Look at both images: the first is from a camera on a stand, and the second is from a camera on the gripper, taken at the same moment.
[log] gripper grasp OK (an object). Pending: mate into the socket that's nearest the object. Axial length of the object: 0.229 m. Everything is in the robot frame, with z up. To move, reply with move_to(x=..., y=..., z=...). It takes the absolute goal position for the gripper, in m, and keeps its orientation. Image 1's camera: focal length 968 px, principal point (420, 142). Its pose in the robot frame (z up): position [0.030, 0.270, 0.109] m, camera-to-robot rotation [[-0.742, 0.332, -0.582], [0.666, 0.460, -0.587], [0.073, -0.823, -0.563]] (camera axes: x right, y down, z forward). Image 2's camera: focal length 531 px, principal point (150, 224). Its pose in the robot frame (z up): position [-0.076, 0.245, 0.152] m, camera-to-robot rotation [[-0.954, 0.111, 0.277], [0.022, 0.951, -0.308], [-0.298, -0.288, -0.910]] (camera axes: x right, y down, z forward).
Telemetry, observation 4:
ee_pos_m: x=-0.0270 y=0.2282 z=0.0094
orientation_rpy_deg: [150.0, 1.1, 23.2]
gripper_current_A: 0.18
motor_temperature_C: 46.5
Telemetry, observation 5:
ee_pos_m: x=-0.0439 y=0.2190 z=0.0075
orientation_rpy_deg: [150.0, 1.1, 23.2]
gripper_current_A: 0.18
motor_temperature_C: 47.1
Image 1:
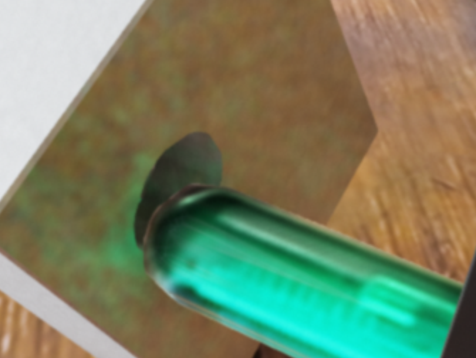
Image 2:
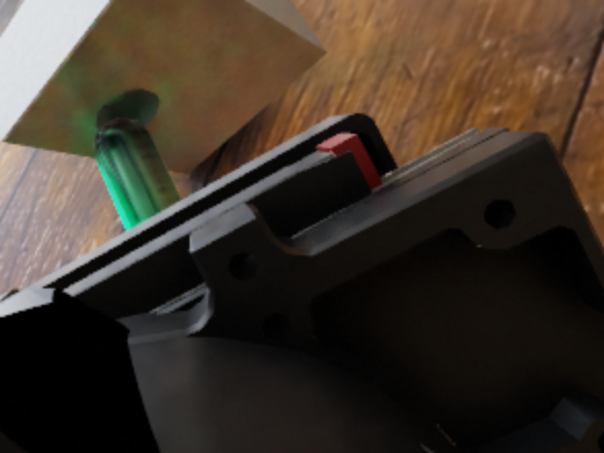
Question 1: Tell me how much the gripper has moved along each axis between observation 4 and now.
x=-0.0169 y=-0.0092 z=-0.0019

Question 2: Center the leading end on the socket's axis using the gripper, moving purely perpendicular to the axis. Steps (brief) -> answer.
Now at x=-0.0439 y=0.2190 z=0.0075
Move by x=-0.0056 y=-0.0022 z=0.0011
x: -0.0439 - 0.0056 = -0.0495
y: 0.2190 - 0.0022 = 0.2168
z: 0.0075 + 0.0011 = 0.0086
So: move_to(x=-0.0495, y=0.2168, z=0.0086)

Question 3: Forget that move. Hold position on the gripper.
move_to(x=-0.0439, y=0.2190, z=0.0075)
